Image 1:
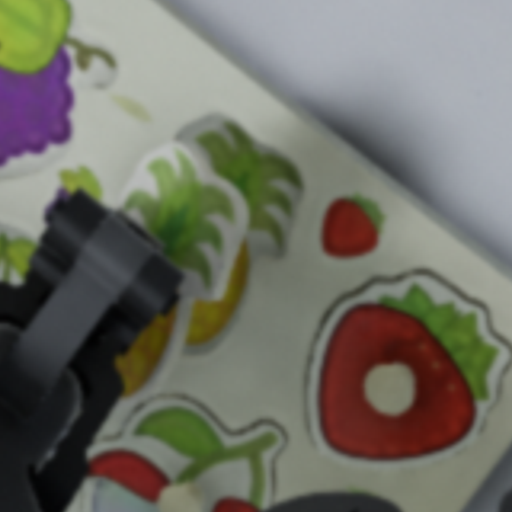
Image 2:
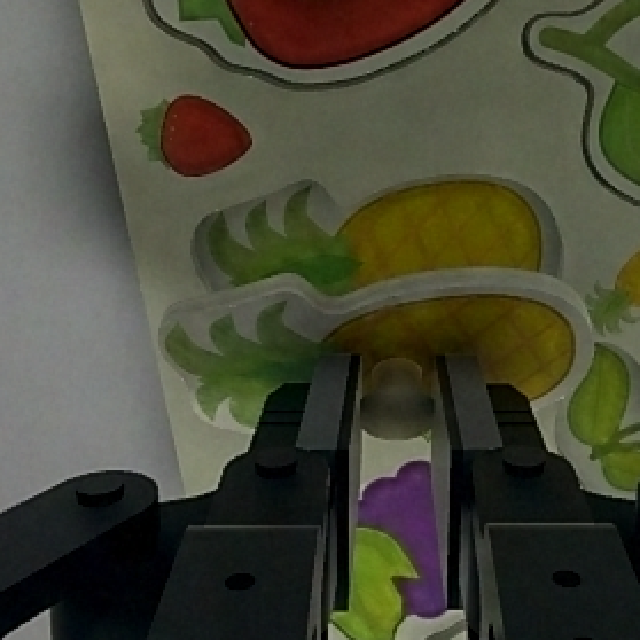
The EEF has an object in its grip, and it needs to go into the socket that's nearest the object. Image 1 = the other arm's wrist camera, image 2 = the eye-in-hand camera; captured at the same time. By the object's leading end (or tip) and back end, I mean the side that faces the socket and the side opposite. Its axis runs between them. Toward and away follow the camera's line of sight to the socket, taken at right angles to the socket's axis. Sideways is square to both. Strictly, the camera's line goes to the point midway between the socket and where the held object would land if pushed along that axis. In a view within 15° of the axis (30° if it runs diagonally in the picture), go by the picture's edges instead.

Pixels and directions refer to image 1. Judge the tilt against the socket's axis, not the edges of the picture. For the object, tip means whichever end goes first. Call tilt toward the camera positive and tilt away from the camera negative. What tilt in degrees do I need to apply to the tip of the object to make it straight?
-5°
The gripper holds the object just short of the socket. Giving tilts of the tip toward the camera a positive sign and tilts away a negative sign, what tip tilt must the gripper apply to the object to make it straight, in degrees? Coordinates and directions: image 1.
-5°
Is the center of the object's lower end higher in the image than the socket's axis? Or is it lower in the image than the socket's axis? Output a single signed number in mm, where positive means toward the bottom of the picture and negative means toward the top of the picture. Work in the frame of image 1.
1.8
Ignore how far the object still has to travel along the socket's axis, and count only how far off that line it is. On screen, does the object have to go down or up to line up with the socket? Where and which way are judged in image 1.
Up
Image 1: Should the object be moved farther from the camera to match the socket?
Yes
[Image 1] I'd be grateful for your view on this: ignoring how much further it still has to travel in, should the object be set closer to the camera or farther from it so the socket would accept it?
farther
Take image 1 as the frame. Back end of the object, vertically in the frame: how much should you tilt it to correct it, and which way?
23°, down
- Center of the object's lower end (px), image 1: (154, 282)
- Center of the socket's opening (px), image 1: (199, 241)
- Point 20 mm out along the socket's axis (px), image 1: (164, 265)
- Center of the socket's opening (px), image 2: (382, 275)
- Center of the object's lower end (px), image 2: (382, 344)
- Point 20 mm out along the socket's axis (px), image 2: (383, 327)
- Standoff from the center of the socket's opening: 29.4 mm
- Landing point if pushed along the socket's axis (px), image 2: (380, 266)
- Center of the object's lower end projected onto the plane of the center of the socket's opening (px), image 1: (205, 245)
